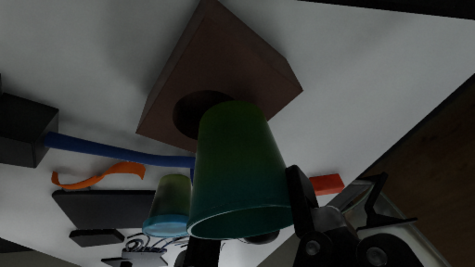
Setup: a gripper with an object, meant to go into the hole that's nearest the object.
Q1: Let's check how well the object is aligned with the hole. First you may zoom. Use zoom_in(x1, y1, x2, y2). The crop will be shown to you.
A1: zoom_in(130, 47, 350, 267)
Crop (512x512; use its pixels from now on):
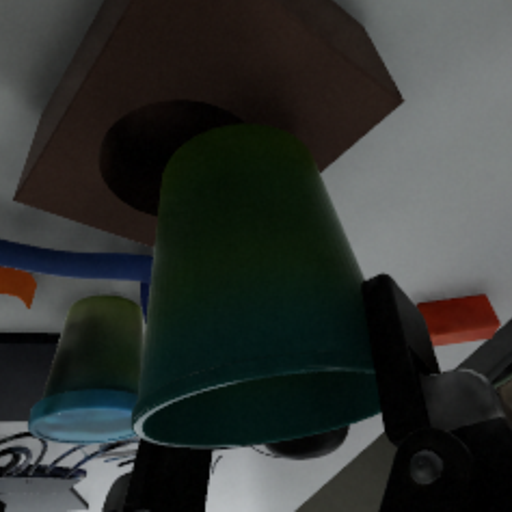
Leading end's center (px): (239, 177)
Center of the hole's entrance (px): (183, 167)
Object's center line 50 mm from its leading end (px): (259, 312)
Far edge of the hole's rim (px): (189, 219)
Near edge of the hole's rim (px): (175, 99)
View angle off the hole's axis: 44°
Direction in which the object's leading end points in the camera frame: [-0.13, -0.78, 0.61]
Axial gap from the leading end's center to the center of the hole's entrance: 9.2 mm
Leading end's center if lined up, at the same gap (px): (183, 186)
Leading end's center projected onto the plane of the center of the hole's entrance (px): (237, 159)
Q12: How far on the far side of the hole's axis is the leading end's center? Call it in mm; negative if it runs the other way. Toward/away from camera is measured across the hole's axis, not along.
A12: -2.7
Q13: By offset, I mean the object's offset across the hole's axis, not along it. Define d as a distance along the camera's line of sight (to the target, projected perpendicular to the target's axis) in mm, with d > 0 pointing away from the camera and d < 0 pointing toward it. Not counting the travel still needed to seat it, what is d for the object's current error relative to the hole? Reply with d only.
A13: -2.7
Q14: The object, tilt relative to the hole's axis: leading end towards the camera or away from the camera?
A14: Towards
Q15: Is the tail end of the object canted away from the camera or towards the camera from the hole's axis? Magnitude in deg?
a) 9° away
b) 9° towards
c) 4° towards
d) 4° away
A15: d
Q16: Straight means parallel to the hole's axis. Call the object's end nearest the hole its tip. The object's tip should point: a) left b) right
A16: b
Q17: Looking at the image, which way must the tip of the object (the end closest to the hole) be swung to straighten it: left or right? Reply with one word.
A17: right
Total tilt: 4°
